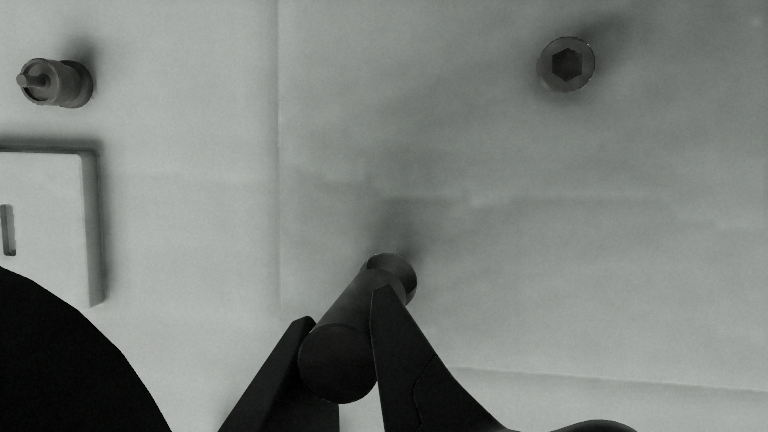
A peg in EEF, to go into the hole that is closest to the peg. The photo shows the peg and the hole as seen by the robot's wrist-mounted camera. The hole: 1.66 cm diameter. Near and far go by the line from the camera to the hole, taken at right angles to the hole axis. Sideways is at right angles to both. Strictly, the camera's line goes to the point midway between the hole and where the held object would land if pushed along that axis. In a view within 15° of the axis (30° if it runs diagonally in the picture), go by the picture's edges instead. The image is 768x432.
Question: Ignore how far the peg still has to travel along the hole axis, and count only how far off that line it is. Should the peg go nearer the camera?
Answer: Yes
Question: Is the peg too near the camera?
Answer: No
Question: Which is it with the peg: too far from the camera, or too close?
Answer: Too far from the camera, 2.3 mm.
